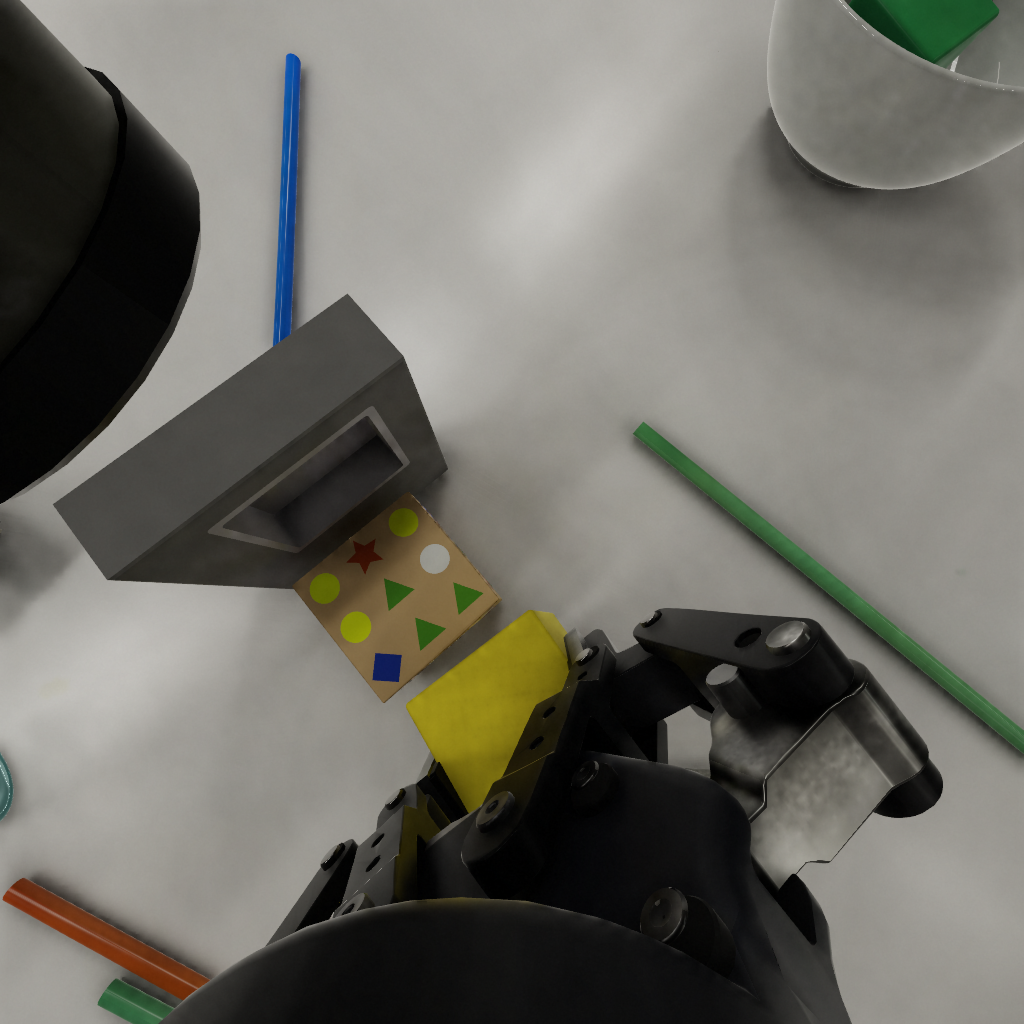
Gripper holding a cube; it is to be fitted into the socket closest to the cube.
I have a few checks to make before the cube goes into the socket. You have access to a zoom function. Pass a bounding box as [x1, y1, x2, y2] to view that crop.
[80, 260, 600, 780]
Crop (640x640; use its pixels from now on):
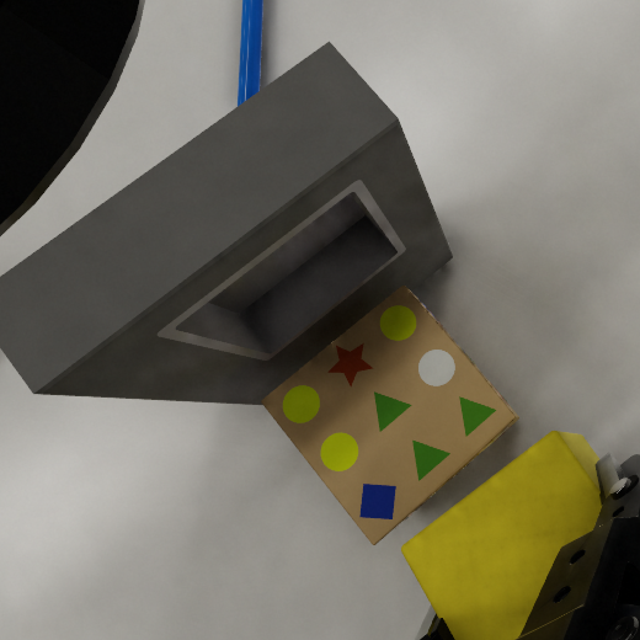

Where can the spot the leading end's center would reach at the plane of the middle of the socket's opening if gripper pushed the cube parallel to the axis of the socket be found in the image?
(340, 287)

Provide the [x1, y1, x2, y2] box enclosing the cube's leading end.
[396, 427, 581, 548]

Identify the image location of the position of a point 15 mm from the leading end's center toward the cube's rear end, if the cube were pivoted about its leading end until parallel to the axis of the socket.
(536, 523)

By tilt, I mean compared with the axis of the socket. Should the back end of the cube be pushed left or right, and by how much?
Right, 7°

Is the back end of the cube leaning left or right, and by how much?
Left, 7°

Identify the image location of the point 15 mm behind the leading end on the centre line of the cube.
(531, 527)

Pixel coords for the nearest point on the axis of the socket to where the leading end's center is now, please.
(486, 502)

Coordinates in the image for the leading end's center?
(501, 482)

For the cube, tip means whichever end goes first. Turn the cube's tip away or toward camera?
toward

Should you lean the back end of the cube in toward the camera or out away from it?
away

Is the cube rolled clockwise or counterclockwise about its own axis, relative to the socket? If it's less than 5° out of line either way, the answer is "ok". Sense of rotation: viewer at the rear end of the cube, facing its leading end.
Counterclockwise

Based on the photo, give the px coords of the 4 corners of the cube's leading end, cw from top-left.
(396, 548), (554, 427), (581, 432), (463, 522)

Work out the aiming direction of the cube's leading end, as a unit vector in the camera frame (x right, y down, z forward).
[-0.57, -0.76, 0.31]

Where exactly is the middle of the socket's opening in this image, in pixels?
(306, 283)

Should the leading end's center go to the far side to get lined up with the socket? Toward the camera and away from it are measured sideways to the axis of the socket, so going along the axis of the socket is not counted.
No

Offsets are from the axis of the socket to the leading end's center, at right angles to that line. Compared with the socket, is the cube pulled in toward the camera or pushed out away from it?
Pushed out
